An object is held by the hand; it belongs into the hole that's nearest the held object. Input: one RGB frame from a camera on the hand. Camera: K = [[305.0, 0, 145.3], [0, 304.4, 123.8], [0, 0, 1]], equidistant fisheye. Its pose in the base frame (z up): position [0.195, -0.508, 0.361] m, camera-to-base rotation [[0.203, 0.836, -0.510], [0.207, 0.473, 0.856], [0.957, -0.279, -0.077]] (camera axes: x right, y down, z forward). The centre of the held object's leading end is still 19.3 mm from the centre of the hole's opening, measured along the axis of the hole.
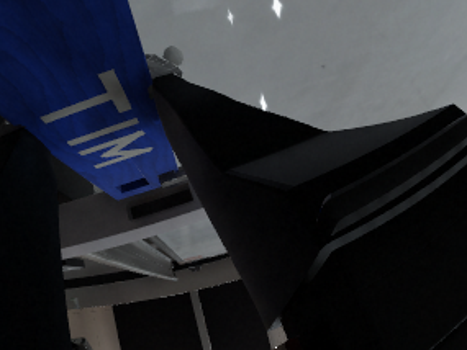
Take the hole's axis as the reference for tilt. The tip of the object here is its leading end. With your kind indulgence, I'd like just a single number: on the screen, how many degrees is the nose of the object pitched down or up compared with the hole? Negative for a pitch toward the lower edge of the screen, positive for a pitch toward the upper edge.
+4°
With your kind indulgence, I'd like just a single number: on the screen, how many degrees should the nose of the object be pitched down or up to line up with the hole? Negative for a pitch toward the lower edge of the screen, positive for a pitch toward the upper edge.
-4°
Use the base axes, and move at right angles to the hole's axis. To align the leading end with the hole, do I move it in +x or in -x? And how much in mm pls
6.0 mm +x
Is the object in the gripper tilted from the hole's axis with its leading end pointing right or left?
left
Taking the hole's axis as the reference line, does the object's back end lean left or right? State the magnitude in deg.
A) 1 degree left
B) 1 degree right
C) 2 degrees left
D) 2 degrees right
D
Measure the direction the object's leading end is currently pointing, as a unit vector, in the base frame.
[-0.08, 1.00, -0.01]
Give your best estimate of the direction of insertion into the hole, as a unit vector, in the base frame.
[0.00, 1.00, 0.00]
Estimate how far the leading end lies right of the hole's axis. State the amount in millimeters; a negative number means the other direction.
-2.9
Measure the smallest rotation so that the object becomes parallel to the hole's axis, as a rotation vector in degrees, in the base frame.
[1, 0, -5]
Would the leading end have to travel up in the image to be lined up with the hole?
no
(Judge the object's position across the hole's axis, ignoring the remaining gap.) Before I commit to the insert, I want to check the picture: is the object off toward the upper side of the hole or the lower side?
It's off toward the upper side in the picture.
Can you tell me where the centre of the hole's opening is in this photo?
(158, 201)
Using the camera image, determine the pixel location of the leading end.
(146, 183)
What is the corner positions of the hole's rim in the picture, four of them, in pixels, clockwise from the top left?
(124, 202), (187, 182), (194, 200), (129, 220)
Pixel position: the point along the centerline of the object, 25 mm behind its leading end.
(137, 171)
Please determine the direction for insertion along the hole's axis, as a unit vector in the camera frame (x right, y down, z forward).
[0.21, 0.47, 0.86]
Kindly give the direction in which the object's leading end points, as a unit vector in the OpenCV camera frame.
[0.18, 0.41, 0.90]
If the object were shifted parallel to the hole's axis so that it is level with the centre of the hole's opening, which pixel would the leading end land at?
(153, 193)
